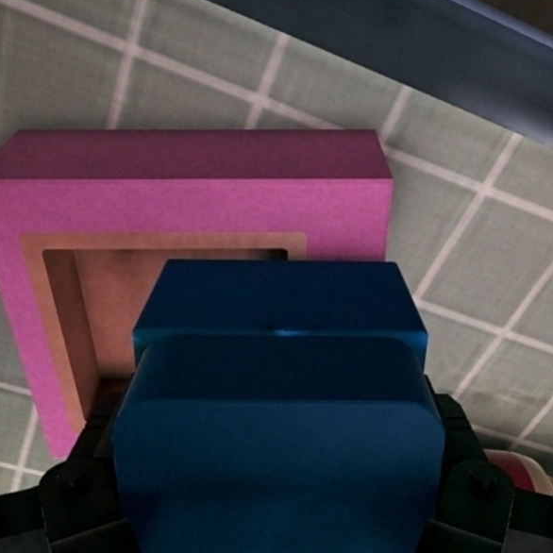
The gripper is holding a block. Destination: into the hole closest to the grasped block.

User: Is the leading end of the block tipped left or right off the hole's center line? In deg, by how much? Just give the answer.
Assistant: 1° right
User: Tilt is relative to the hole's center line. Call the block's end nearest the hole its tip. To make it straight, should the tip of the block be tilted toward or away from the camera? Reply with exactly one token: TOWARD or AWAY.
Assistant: TOWARD
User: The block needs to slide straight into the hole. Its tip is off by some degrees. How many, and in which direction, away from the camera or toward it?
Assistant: 10 degrees, away from the camera.
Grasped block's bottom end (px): (280,359)
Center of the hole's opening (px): (177,343)
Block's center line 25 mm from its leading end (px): (280,413)
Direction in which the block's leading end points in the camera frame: [-0.02, -0.37, 0.93]
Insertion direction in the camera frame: [-0.02, -0.52, 0.85]
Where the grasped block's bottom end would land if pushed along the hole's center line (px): (281,345)
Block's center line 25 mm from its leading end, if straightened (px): (280,426)
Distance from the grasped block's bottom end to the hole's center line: 30.8 mm
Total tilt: 10°
